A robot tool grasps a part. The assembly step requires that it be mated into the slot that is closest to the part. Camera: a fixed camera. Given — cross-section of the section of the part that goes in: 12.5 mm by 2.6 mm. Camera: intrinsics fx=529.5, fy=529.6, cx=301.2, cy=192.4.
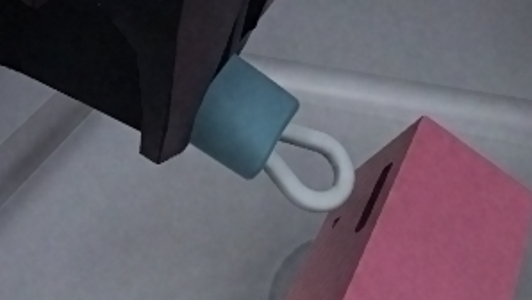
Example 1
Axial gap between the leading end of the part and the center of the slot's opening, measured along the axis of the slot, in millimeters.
4.2 mm
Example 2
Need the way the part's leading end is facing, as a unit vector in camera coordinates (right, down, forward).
[0.82, 0.55, 0.17]
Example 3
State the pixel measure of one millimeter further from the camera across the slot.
1.8
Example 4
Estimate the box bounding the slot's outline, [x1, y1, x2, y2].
[354, 162, 392, 232]
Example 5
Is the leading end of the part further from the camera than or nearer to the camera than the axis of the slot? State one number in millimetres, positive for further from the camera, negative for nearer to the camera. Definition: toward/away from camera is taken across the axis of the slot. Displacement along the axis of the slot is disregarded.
-3.6
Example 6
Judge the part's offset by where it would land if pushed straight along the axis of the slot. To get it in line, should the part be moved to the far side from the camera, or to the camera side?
To the far side from the camera, 3.6 mm.
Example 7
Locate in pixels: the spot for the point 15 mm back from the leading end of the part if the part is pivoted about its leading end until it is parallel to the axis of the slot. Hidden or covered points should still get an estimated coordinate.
(262, 135)
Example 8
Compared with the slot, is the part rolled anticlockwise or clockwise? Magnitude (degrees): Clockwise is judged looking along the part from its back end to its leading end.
anticlockwise, 0.5 degrees
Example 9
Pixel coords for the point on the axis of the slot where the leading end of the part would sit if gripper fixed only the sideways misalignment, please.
(351, 181)
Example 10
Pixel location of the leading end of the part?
(349, 194)
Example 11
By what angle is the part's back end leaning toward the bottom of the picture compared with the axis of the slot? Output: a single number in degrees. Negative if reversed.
-0.3
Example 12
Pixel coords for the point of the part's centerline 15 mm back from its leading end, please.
(263, 135)
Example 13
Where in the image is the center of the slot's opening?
(373, 196)
